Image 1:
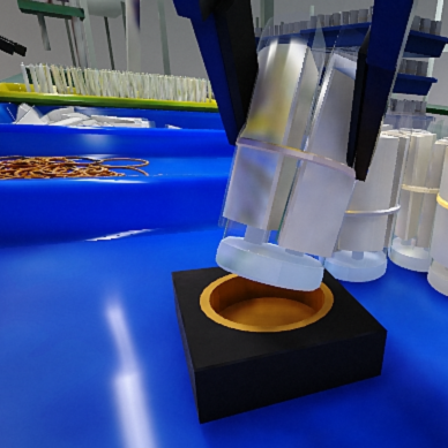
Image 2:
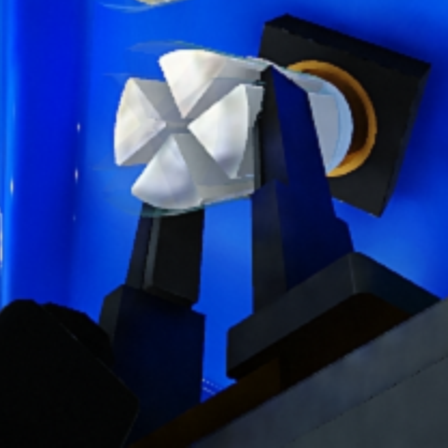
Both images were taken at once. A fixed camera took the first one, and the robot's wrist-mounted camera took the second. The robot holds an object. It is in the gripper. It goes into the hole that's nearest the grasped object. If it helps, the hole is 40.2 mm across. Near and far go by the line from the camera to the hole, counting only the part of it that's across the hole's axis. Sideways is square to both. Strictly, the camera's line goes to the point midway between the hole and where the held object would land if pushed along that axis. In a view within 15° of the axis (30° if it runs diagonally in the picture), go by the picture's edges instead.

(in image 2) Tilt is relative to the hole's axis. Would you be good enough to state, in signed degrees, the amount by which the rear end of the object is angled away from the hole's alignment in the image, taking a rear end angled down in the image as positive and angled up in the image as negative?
-20°

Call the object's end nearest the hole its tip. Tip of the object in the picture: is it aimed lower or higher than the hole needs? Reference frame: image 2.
lower
